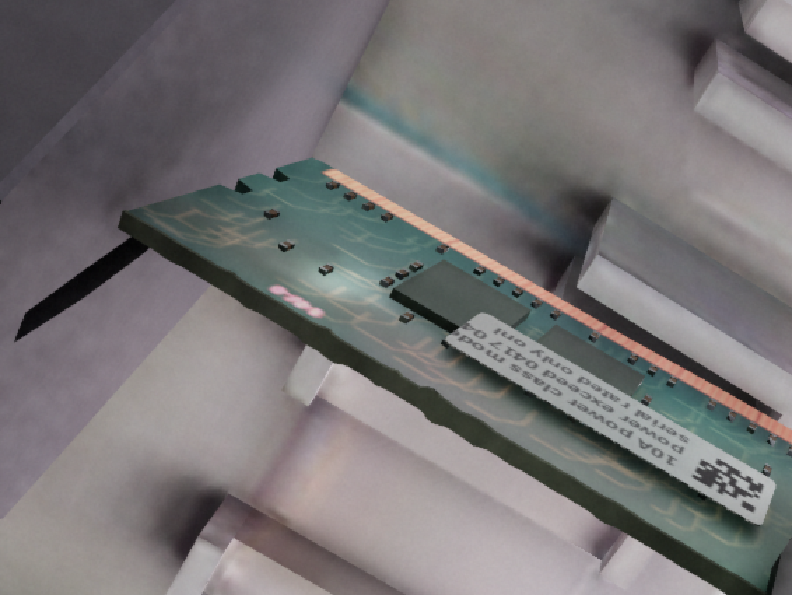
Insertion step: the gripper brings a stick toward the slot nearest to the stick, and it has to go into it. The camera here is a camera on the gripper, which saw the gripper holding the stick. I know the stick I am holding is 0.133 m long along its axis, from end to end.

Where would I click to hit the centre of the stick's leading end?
(227, 186)
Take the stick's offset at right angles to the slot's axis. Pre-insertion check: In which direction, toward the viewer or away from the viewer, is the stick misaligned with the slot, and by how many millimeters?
Away from the viewer, 2.3 mm
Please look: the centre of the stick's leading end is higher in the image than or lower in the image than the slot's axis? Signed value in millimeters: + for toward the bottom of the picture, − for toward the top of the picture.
-10.6
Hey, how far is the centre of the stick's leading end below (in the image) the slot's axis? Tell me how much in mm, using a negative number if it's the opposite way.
-10.6
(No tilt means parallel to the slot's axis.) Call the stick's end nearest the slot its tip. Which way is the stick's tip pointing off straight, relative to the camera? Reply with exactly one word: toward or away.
away
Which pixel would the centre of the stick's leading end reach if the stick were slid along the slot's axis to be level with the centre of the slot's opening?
(183, 160)
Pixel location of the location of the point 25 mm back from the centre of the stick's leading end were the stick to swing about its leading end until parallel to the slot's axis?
(469, 330)
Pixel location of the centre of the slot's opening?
(115, 261)
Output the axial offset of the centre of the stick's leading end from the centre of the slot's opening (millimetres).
4.4
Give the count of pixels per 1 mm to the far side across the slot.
2.9
